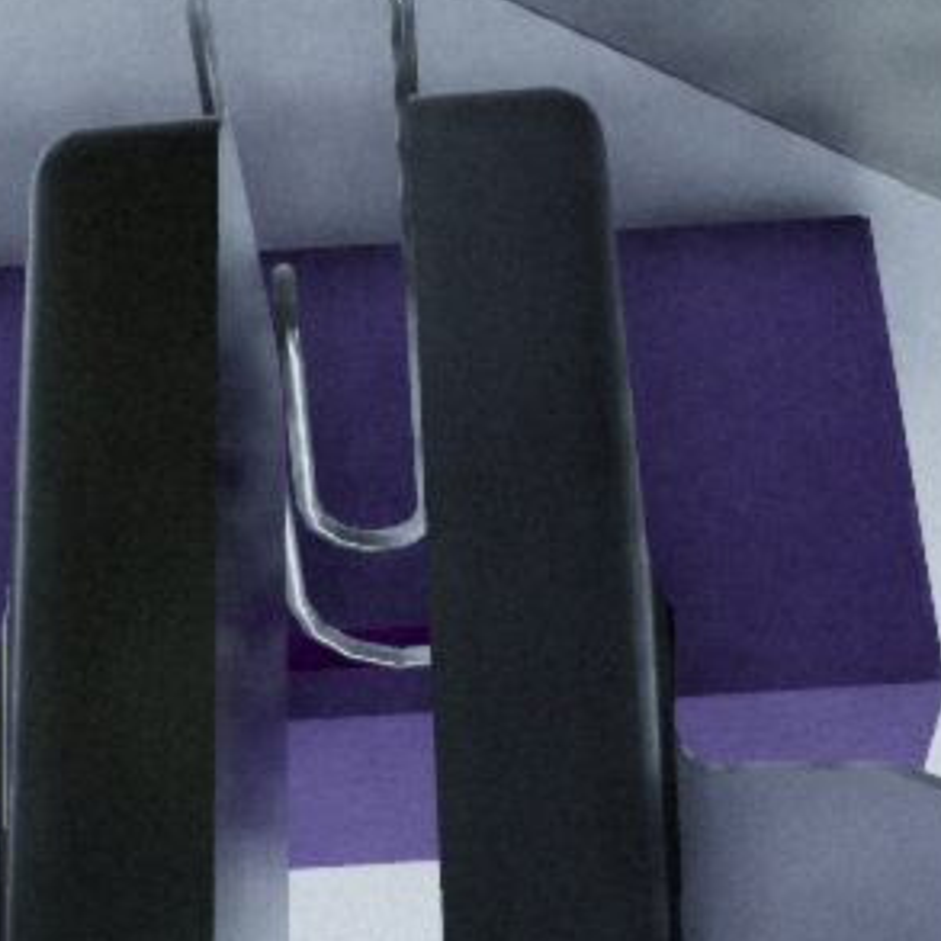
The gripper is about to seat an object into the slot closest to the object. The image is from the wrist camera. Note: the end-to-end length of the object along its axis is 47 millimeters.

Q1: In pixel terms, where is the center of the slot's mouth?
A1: (352, 649)
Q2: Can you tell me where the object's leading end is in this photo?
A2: (398, 664)
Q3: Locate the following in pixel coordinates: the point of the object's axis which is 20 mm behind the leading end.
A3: (369, 393)
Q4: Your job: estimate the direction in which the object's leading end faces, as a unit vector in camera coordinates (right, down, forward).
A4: [0.04, 0.73, 0.68]
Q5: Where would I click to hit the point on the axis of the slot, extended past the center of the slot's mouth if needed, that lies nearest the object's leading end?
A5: (350, 640)
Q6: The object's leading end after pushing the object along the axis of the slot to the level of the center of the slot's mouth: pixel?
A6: (399, 672)
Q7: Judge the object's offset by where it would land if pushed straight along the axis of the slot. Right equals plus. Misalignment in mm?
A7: 2.1 mm
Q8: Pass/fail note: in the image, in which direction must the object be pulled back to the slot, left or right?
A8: Left
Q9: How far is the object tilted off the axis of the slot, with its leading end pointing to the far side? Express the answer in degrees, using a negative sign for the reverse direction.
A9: -11
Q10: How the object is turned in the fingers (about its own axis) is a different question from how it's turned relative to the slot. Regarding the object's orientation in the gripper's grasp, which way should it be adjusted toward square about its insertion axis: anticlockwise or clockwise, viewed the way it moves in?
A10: Anticlockwise
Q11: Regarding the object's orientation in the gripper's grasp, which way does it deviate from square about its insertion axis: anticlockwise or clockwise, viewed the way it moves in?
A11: Clockwise
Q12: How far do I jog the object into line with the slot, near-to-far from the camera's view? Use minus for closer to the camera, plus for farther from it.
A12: +1.6 mm
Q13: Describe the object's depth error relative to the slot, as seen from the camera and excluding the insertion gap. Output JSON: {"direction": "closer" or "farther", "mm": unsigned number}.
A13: {"direction": "closer", "mm": 1.6}
